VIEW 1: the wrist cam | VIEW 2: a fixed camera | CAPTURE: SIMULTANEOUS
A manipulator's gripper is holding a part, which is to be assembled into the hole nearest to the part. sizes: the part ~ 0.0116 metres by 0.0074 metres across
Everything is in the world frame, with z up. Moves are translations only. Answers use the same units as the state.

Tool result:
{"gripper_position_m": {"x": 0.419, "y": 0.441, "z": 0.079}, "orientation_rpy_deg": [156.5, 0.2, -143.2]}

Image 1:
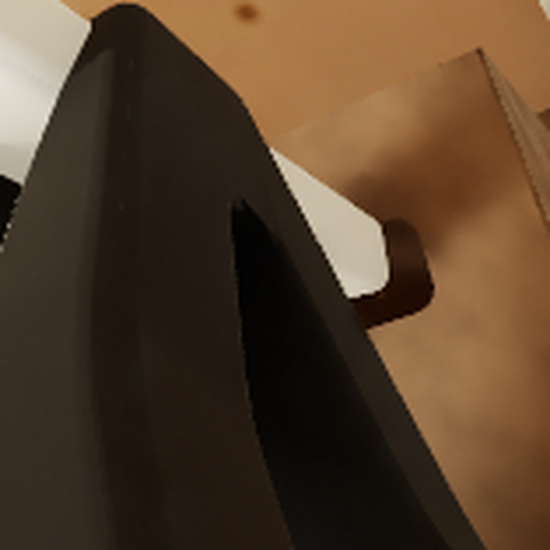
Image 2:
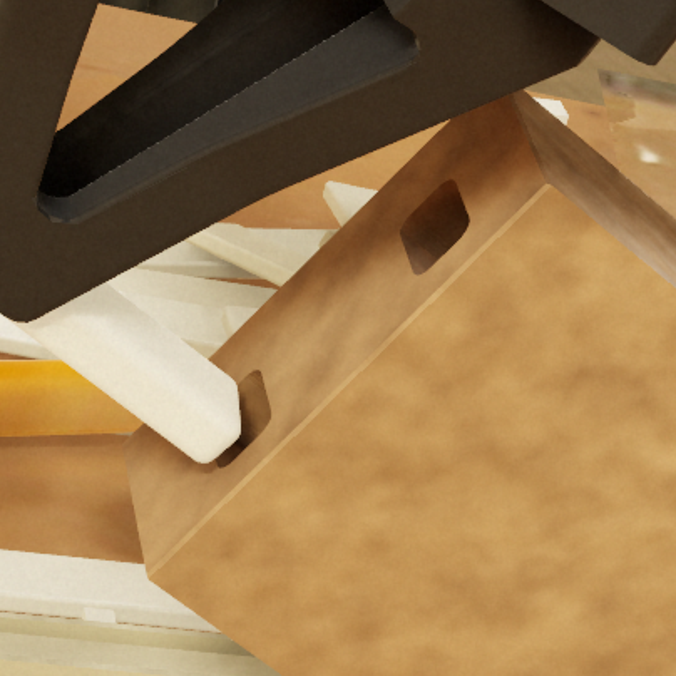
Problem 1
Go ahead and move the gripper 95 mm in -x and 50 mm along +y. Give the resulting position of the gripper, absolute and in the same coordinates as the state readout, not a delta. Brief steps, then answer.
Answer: Now at {"x": 0.419, "y": 0.441, "z": 0.079}
Move by {"x": -0.095, "y": 0.050, "z": 0.000}
x: 0.419 - 0.095 = 0.324
y: 0.441 + 0.050 = 0.491
z: 0.079 + 0.000 = 0.079
Answer: {"x": 0.324, "y": 0.491, "z": 0.079}

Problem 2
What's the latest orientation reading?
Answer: [156.5, 0.2, -143.2]
